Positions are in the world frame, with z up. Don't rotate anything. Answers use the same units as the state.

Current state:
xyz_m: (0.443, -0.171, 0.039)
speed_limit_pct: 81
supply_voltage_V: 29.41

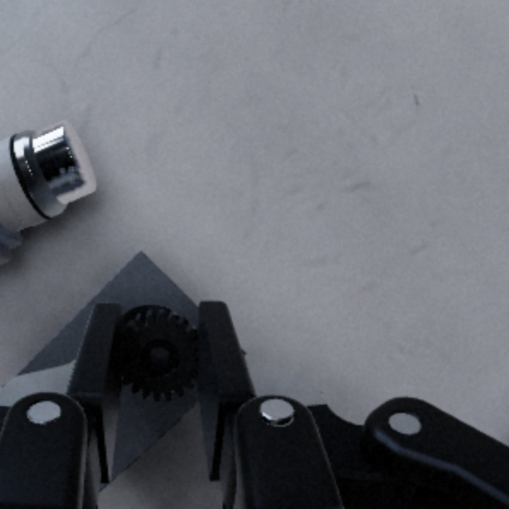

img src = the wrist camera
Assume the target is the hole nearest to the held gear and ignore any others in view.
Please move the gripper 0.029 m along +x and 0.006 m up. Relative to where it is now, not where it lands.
(0.029, 0.000, 0.006)
